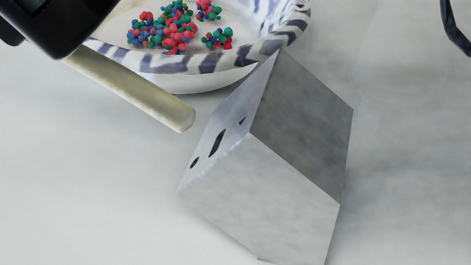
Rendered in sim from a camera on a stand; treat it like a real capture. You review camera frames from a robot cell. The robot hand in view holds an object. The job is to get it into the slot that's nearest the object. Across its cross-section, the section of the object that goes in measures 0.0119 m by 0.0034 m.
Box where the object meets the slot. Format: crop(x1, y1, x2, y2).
crop(80, 20, 270, 210)
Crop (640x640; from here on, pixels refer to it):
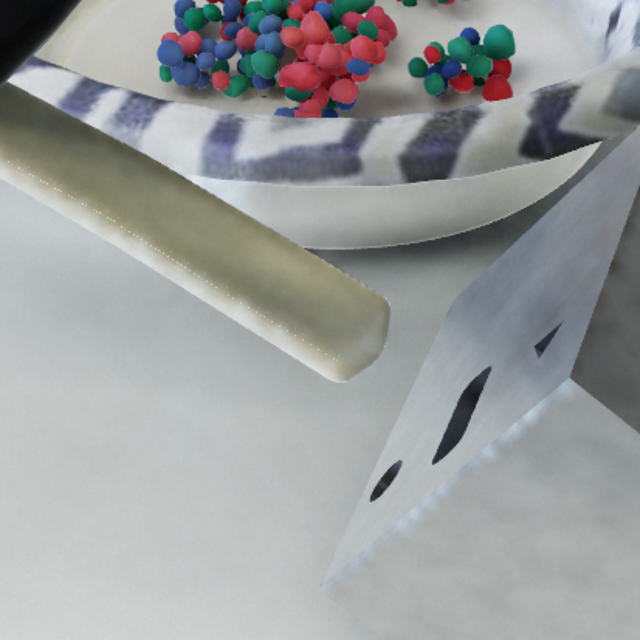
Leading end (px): (382, 351)
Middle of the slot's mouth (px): (462, 414)
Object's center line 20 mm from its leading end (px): (218, 251)
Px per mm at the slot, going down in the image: 9.2
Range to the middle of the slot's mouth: 20.3 cm
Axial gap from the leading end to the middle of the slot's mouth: 0.0118 m
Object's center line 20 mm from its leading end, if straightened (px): (231, 234)
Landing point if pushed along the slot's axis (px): (469, 417)

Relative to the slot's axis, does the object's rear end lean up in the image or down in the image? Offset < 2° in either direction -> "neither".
Down

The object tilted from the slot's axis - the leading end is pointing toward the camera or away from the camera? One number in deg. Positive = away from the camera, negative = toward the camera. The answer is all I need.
-7

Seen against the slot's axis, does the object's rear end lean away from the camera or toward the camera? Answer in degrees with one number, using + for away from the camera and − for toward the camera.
+7

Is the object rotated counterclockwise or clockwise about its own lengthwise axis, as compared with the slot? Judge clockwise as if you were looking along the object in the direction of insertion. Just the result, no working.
Clockwise

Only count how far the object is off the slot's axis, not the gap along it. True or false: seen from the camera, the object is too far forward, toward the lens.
True
